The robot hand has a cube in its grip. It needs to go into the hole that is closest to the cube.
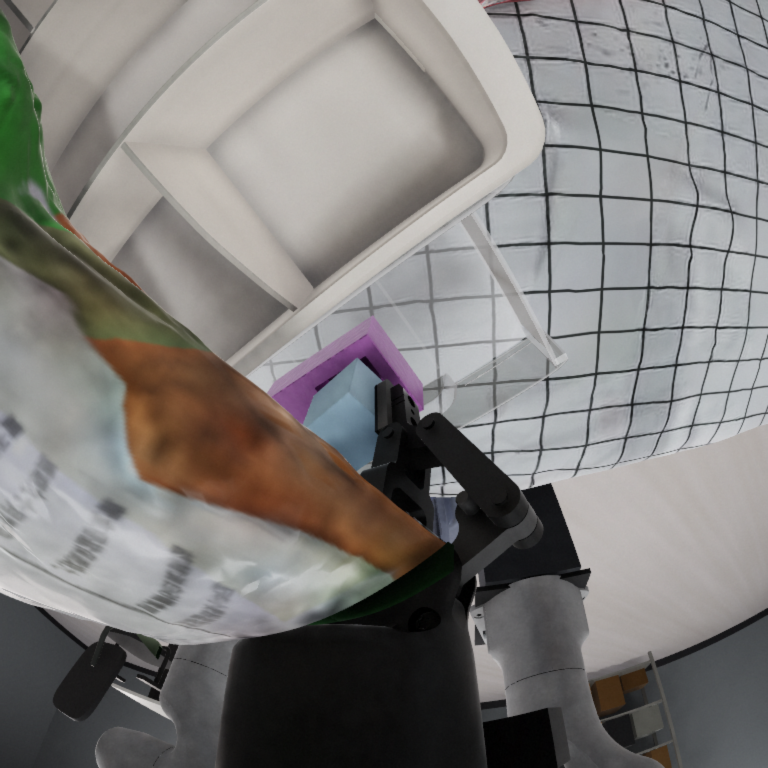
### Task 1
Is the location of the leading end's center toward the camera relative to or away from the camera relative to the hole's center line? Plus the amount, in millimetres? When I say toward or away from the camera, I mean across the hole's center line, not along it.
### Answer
4.1 mm toward
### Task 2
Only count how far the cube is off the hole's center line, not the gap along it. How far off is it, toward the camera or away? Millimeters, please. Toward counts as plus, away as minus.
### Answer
+4.1 mm
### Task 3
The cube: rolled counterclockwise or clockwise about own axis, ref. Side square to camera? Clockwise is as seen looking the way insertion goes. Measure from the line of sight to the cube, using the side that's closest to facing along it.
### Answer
Clockwise
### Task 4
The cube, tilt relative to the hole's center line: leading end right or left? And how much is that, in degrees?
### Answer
1.4 deg left
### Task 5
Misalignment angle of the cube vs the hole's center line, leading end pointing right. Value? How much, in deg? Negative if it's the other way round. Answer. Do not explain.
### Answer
-1.4
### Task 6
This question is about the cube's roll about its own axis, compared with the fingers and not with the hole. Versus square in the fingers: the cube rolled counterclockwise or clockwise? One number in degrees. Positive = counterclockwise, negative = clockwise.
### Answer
9.4
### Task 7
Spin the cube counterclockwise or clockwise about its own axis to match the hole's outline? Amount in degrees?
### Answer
8.7 deg clockwise
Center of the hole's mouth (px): (358, 396)
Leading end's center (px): (357, 397)
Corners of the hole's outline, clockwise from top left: (314, 388), (365, 355), (403, 405), (352, 432)
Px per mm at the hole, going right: 1.8
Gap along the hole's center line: 8.3 mm
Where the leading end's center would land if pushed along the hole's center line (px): (359, 390)
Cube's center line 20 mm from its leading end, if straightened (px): (352, 417)
